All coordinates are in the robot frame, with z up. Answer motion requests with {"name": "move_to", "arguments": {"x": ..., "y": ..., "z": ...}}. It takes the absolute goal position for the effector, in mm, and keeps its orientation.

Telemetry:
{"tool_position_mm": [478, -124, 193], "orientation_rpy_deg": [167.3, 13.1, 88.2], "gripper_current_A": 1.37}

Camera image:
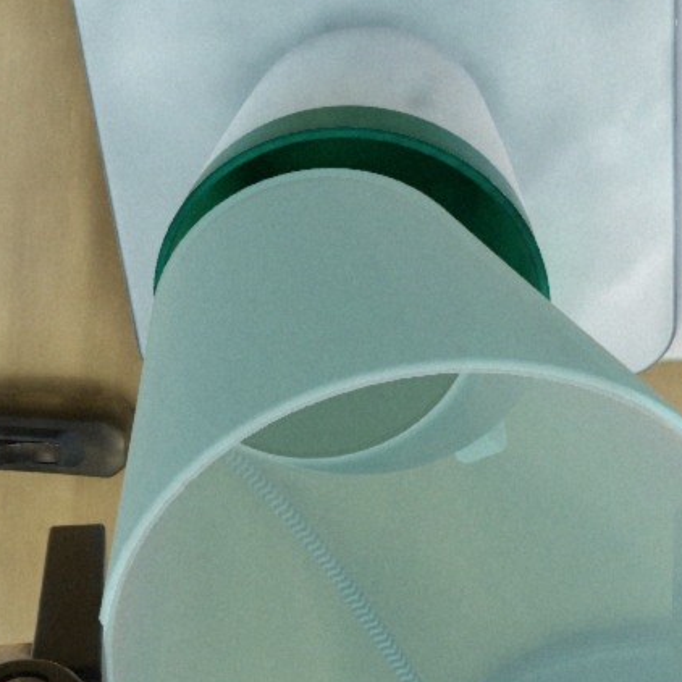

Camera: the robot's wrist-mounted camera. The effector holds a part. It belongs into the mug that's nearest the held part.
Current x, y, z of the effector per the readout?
[478, -124, 193]
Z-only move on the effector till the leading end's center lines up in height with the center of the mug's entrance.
{"name": "move_to", "arguments": {"x": 478, "y": -124, "z": 176}}
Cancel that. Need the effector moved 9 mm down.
{"name": "move_to", "arguments": {"x": 478, "y": -124, "z": 184}}
